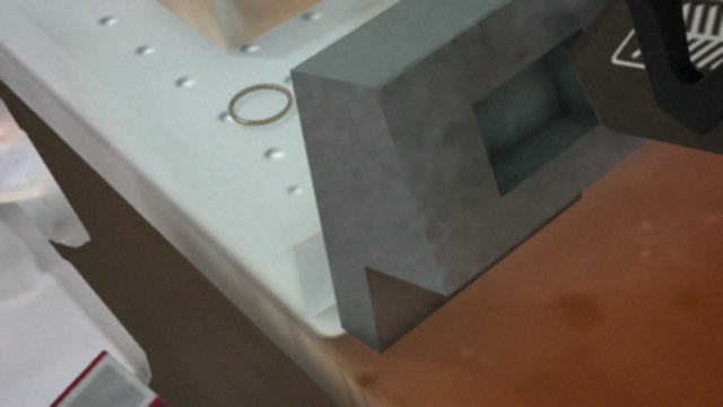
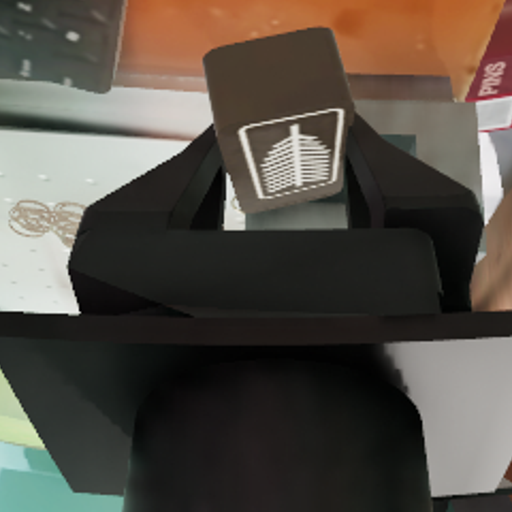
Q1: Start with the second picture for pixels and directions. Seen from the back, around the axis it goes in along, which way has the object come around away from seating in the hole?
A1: Counterclockwise
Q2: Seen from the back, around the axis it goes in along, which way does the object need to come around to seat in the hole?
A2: Clockwise
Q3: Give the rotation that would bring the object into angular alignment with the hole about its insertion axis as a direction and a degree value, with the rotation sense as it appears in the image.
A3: clockwise 14 deg
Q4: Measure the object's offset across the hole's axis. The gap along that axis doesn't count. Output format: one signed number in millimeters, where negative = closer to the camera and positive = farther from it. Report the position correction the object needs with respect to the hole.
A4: 5.3
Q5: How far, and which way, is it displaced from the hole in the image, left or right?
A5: 26.4 mm left
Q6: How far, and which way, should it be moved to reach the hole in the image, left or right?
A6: 26.4 mm right
